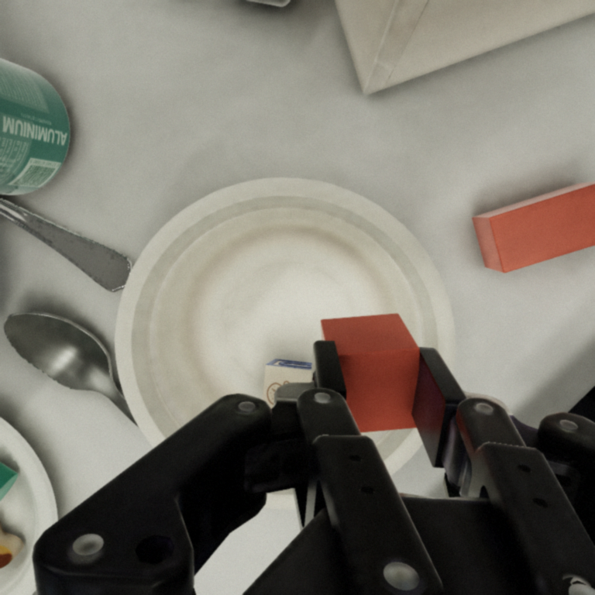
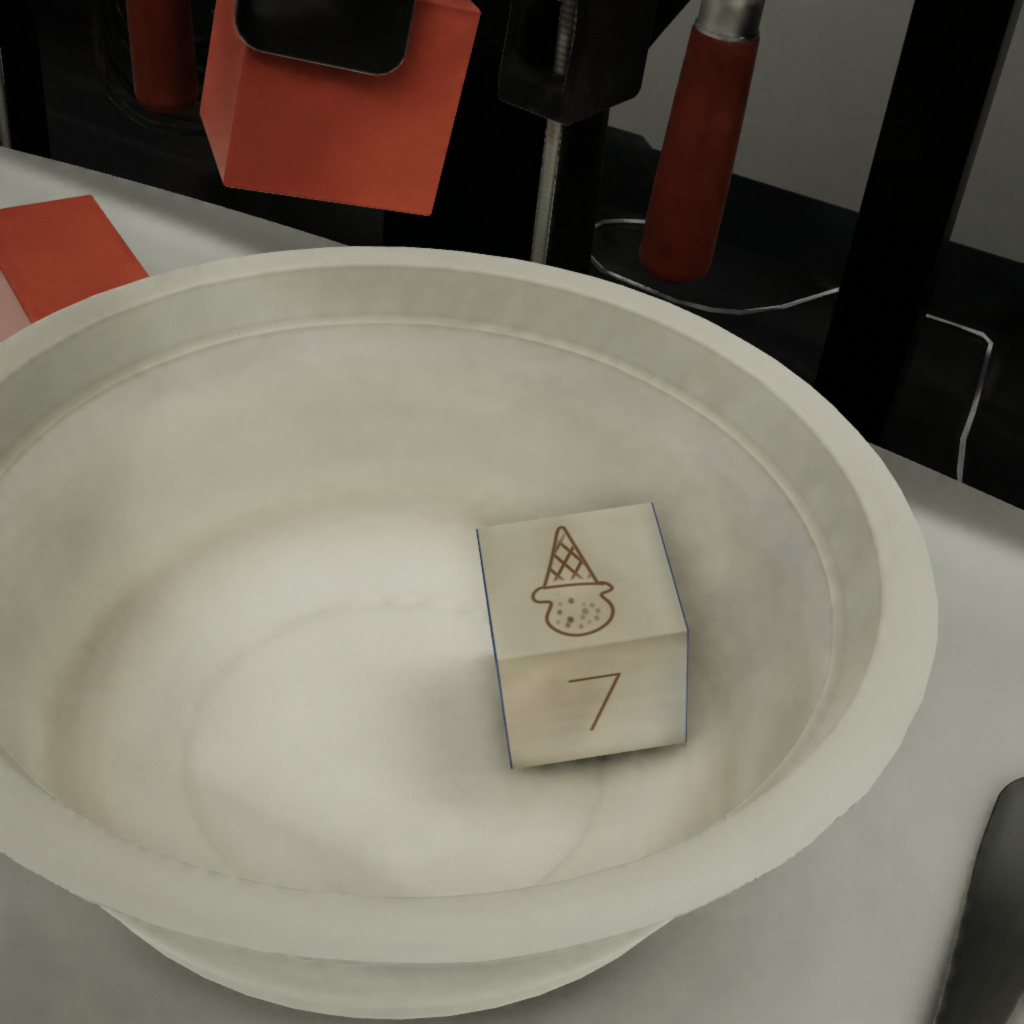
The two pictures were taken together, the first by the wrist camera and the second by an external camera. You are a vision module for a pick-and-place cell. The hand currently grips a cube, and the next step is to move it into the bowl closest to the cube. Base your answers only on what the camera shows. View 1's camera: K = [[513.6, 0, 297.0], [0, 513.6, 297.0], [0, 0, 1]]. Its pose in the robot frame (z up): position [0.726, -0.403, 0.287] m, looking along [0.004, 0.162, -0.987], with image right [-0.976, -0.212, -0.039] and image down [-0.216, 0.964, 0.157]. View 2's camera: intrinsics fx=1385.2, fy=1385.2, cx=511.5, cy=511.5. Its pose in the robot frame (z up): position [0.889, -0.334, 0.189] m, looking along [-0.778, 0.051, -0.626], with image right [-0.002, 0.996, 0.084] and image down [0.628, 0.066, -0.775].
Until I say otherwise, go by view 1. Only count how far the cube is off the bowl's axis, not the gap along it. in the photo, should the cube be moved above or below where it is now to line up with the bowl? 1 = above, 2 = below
2
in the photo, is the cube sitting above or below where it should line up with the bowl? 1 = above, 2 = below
1
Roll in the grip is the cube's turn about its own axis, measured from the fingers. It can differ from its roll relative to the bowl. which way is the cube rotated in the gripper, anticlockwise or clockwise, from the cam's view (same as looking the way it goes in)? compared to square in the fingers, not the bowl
anticlockwise
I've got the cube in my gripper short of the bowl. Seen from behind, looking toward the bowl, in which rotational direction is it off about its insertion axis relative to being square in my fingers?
Counter-clockwise
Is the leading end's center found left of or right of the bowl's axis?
Right
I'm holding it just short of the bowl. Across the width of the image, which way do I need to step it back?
To the left.
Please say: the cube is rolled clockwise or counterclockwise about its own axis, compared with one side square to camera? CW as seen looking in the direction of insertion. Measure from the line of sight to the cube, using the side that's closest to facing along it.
Clockwise
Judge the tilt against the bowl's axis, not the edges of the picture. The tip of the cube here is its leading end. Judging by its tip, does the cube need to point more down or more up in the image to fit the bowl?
down
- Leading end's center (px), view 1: (360, 352)
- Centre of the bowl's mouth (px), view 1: (282, 352)
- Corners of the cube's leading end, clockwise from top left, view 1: (320, 319), (398, 312), (398, 383), (324, 390)
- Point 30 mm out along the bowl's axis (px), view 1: (277, 372)
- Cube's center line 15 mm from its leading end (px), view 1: (367, 371)
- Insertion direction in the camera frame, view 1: [0.04, -0.16, 0.99]
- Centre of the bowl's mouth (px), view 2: (408, 497)
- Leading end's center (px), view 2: (311, 164)
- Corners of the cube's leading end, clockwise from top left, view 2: (197, 114), (387, 145), (432, 217), (223, 187)
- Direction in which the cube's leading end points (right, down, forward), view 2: [-0.26, 0.82, 0.50]
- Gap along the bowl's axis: 38.1 mm
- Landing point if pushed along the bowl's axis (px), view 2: (313, 381)
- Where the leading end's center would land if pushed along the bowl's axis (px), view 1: (353, 329)
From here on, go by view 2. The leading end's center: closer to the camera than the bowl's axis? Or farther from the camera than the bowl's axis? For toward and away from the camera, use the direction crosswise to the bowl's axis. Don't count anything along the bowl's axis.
Farther
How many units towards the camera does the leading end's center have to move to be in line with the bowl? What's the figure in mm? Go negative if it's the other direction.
30.1
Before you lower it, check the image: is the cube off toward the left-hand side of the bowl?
Yes
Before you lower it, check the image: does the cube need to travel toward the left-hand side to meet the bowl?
No
